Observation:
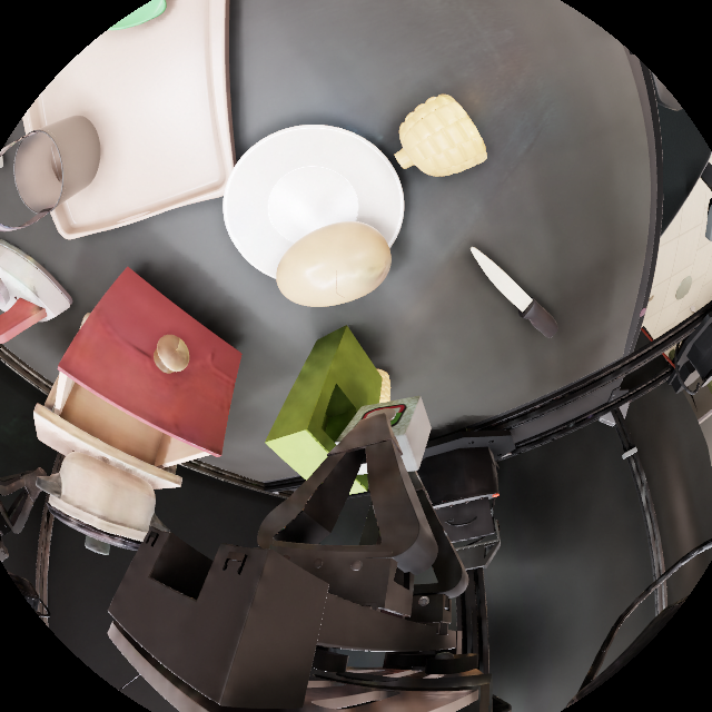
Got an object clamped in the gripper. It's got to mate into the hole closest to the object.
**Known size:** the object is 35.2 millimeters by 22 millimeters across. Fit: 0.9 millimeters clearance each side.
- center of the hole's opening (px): (340,417)
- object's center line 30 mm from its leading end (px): (408,432)
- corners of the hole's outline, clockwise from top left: (335,382), (356,409), (346,455), (320,427)
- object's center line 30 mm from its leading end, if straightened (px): (407,423)
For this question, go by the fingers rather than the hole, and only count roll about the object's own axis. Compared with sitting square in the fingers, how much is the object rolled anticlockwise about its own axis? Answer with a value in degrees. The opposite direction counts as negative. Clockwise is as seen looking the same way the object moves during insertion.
-14
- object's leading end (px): (356,438)
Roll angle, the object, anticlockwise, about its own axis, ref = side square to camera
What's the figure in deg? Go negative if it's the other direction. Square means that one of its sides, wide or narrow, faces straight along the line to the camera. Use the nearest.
33
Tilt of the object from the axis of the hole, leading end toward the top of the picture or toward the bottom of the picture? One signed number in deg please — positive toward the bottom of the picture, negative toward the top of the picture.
-9
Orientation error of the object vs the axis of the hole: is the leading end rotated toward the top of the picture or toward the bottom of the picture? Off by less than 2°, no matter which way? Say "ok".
up
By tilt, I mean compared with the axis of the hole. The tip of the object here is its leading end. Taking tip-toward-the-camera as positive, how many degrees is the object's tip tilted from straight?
-3 degrees
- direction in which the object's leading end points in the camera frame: [-0.85, 0.23, 0.48]
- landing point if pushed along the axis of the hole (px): (344,442)
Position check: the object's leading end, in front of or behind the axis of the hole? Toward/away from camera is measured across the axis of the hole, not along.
in front
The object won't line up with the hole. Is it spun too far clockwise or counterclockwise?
It's spun 15° too far clockwise.
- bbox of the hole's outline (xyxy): [320, 382, 356, 455]
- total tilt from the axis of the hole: 9°
